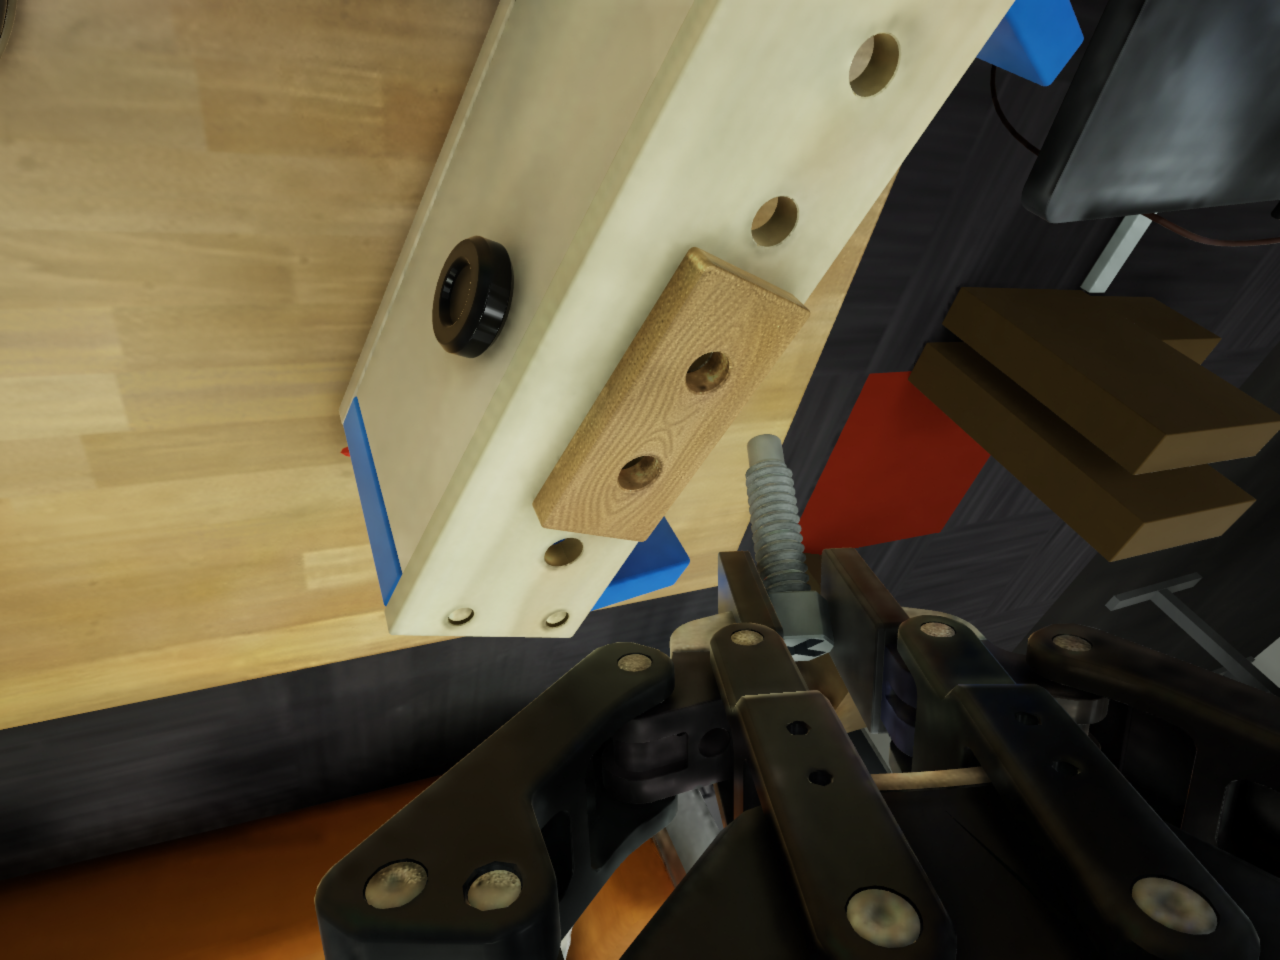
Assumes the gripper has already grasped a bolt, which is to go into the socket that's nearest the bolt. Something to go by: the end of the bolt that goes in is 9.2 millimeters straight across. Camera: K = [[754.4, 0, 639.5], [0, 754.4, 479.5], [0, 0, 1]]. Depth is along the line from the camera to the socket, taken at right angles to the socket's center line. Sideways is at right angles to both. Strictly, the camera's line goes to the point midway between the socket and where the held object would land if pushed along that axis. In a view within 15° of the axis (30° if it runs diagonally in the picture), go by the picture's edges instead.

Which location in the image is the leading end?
(763, 442)
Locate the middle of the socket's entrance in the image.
(708, 373)
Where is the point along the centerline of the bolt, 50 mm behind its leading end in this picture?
(792, 640)
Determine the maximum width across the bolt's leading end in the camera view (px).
35 px
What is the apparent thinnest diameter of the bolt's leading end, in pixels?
18 px
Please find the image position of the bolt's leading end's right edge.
(779, 437)
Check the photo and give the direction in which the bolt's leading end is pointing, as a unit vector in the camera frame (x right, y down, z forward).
[-0.04, -0.86, 0.50]
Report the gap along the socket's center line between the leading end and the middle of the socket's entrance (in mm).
30 mm
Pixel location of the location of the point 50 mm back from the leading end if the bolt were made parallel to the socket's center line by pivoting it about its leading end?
(886, 596)
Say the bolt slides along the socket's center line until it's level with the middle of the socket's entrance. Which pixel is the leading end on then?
(709, 374)
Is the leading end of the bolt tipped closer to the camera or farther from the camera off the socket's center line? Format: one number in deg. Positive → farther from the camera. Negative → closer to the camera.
-1.5
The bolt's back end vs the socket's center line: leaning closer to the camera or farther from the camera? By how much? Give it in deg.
Farther, 1.5°
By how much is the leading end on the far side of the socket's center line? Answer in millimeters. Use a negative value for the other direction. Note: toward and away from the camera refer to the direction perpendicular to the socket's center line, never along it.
0
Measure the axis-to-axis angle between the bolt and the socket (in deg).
25.2°
